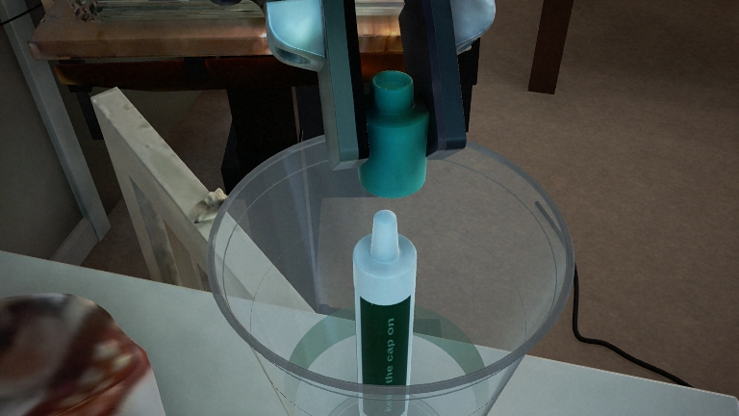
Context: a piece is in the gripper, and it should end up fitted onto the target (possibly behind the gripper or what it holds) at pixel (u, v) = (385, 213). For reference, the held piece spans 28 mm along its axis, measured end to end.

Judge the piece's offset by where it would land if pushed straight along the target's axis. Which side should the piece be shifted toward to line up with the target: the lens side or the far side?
the lens side

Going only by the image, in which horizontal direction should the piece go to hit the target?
Leftward

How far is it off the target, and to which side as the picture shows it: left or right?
1 mm to the right

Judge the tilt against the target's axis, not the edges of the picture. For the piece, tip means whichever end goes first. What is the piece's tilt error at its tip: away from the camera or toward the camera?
The tip is off by 5° toward the camera.
